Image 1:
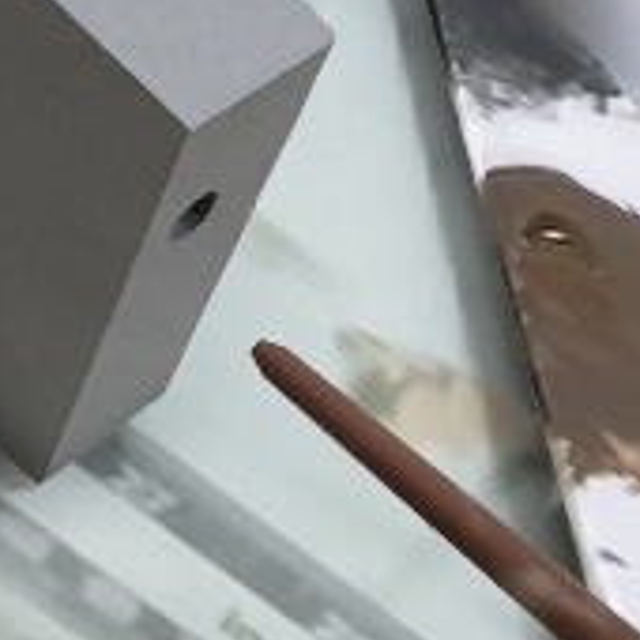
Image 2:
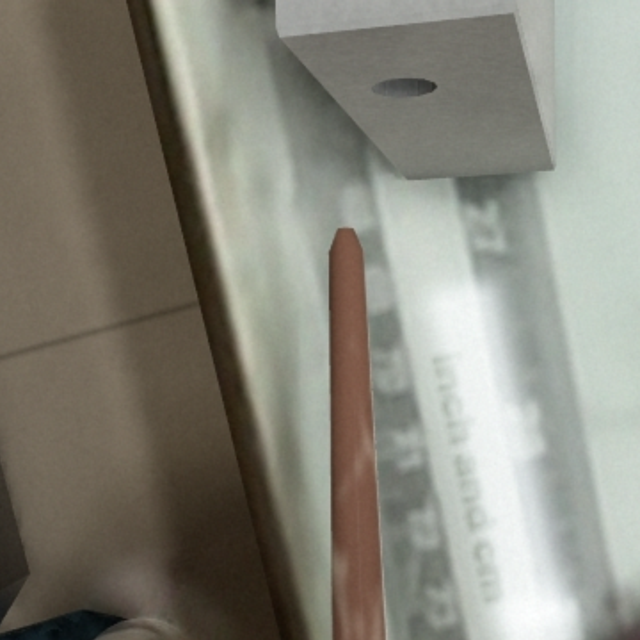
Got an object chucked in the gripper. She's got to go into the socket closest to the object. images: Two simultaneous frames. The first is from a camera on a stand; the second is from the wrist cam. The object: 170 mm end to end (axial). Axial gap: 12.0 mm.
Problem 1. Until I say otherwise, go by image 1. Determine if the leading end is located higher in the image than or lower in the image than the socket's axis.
Lower
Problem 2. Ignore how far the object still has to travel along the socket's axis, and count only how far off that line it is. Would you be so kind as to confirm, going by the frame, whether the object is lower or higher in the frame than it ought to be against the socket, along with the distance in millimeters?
Lower, 4 mm
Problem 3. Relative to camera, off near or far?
Near
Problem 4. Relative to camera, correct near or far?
Far
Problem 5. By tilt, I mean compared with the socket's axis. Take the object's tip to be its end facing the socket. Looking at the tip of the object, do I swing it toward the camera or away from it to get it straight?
Toward
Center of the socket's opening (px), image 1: (192, 217)
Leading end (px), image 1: (256, 346)
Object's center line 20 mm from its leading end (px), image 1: (440, 502)
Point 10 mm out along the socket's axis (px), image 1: (279, 300)
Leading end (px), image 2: (345, 229)
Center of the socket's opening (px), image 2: (404, 88)
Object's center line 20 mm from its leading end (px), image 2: (353, 451)
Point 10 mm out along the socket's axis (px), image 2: (406, 203)
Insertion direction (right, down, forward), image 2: [-0.02, -1.00, -0.08]
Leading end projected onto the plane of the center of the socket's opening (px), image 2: (342, 92)
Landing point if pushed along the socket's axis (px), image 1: (149, 244)
